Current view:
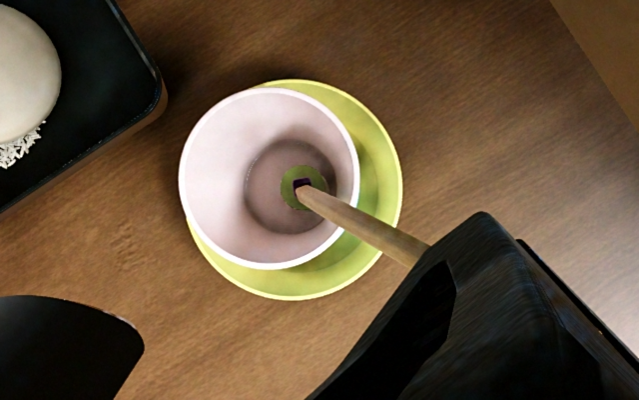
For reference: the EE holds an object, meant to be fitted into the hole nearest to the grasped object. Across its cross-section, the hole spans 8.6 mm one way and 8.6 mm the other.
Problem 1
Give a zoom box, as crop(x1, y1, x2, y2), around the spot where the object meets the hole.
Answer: crop(250, 140, 350, 240)
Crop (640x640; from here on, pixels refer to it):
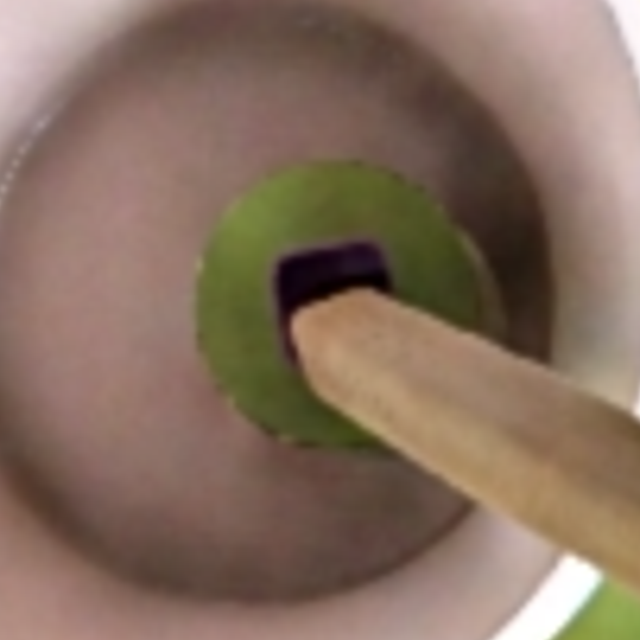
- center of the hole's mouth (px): x=334, y=304
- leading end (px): x=341, y=341
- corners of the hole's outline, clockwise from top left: x=271, y=258, x=380, y=239, x=399, y=349, x=289, y=369
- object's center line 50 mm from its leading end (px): x=452, y=402
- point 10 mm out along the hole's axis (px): x=321, y=295
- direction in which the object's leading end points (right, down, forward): [-0.17, -0.09, 0.98]
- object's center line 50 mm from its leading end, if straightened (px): x=263, y=299
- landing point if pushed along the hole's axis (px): x=348, y=345
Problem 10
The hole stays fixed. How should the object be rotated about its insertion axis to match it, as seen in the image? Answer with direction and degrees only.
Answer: clockwise 10 degrees
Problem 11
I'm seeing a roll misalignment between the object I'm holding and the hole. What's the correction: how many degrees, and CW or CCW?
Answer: 10° CW
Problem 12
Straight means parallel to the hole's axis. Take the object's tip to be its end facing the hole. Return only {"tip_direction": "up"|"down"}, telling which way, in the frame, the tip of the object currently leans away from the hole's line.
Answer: {"tip_direction": "up"}
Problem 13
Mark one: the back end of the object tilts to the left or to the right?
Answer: right
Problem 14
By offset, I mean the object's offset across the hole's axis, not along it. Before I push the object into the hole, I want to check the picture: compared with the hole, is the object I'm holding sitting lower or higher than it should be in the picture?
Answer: lower
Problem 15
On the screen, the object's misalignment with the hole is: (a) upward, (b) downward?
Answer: (b) downward
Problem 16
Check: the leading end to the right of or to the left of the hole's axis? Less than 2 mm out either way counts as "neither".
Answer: neither
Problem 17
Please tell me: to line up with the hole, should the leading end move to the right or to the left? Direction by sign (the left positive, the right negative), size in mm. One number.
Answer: 1.1
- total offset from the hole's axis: 3.3 mm
